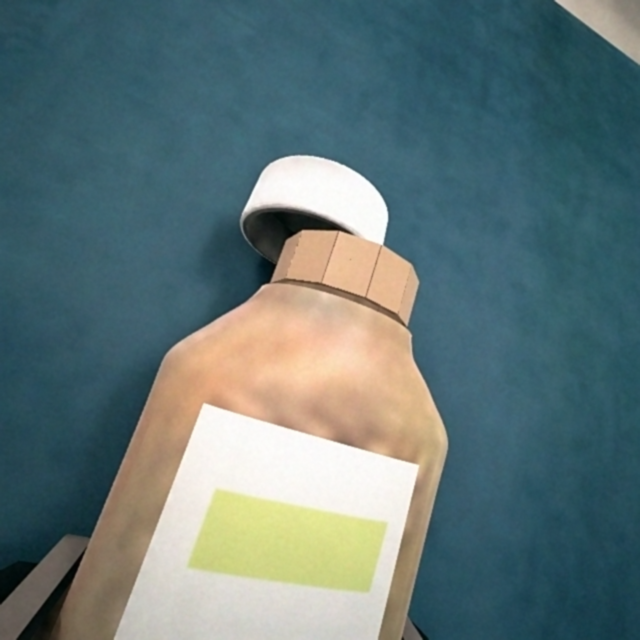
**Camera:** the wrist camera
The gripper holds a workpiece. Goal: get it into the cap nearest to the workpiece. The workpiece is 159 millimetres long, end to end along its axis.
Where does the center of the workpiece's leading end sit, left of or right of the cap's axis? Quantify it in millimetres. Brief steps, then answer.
Leading end at [349, 267], cap at [308, 252]
Gap along the axis ≈ 4.8 mm
Pushed straight in, it lands at [354, 251]
Its miss has a component of 44.0 px right
Scale that way ≈ 3.56 px/mm
Offset = 44.0 / 3.56 = 12.4 mm
=> 12.4 mm right
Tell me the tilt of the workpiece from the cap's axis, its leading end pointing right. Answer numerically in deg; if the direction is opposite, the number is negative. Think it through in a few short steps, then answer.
Leading end at [349, 267]
50 mm back along its center line: [287, 461]
If it were straight, that would be at [292, 466]
The difference has a component of 5.5 px left
At about 4.38 px/mm, that's 5.5 / 4.38 = 1.3 mm
Its tail end leans asin(1.3 / 50) = 1° that way, so its leading end points right
=> 1
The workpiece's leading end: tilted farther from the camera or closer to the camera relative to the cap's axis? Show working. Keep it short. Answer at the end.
If it were straight, the workpiece would be seen about 65° from end-on
It's seen about 68° from end-on
Its tail end leans 68 - 65 = 3° farther from the camera, so its leading end points closer to the camera
=> closer
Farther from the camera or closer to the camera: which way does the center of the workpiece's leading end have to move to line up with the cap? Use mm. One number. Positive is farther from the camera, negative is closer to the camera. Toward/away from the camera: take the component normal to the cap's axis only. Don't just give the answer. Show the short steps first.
Leading end at [349, 267], cap at [308, 252]
Gap along the axis ≈ 4.8 mm
Pushed straight in, it lands at [354, 251]
Its miss has a component of 14.3 px closer to the camera
Scale that way ≈ 1.63 px/mm
Offset = 14.3 / 1.63 = 8.8 mm
=> 8.8
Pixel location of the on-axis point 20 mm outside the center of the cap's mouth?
[287, 314]
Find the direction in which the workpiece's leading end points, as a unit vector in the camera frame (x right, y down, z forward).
[0.31, -0.93, 0.19]
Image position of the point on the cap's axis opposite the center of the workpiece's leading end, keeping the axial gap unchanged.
[303, 266]
